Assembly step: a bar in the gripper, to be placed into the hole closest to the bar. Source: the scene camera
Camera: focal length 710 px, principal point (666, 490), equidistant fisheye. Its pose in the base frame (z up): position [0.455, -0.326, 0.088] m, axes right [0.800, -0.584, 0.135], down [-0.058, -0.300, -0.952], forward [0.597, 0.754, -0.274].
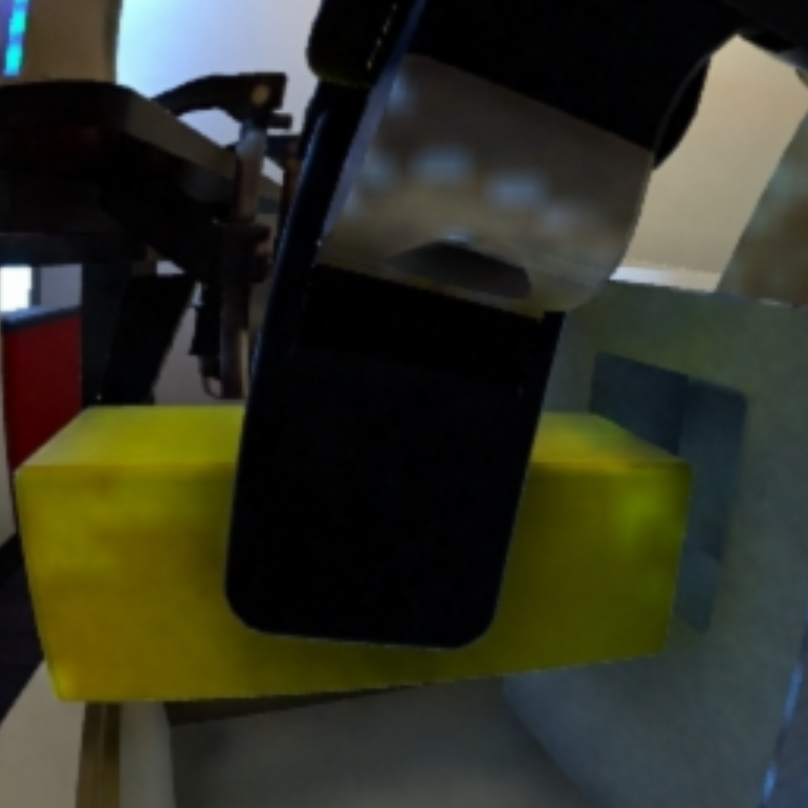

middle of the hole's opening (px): (646, 480)
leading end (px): (630, 525)
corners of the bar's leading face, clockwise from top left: (598, 412), (700, 464), (668, 657), (579, 569)
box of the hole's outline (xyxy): [574, 349, 749, 638]
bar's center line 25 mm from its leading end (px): (407, 533)
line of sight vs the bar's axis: 62.3°
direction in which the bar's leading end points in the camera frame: [0.86, -0.01, 0.51]
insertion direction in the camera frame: [0.80, -0.06, 0.60]
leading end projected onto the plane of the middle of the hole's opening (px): (641, 524)
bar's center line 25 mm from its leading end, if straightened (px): (414, 547)
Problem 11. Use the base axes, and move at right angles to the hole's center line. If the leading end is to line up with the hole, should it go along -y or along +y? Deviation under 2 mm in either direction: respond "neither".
neither
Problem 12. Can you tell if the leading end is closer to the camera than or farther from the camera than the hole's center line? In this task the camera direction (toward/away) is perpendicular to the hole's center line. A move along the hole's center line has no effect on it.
farther
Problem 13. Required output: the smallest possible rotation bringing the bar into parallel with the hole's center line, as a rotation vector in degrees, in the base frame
[0, -1, 7]
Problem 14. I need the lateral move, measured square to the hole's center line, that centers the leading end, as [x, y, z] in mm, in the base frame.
[0.0, 0.1, 5.2]
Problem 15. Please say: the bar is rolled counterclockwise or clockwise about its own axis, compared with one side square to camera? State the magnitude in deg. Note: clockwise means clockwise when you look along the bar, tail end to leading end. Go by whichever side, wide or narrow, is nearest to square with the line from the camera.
21.3° clockwise
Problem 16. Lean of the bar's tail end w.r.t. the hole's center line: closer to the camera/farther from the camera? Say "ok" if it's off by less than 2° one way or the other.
farther
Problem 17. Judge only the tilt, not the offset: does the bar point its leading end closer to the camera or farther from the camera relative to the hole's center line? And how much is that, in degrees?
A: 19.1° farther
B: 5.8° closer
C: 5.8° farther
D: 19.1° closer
B
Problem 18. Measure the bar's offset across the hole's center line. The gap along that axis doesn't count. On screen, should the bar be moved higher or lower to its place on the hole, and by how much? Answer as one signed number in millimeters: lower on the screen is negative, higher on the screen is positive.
+4.9 mm
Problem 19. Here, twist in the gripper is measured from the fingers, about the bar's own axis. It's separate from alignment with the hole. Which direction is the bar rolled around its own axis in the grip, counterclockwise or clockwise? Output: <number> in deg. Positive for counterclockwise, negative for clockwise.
-1.8
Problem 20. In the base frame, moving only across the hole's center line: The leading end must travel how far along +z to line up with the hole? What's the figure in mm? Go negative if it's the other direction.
5.2
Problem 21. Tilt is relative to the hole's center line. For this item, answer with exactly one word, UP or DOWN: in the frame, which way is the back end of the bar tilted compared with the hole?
UP
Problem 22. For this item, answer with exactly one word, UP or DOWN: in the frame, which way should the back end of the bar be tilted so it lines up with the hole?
DOWN
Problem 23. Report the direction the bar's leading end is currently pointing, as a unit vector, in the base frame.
[0.99, -0.11, -0.01]
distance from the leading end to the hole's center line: 5.2 mm
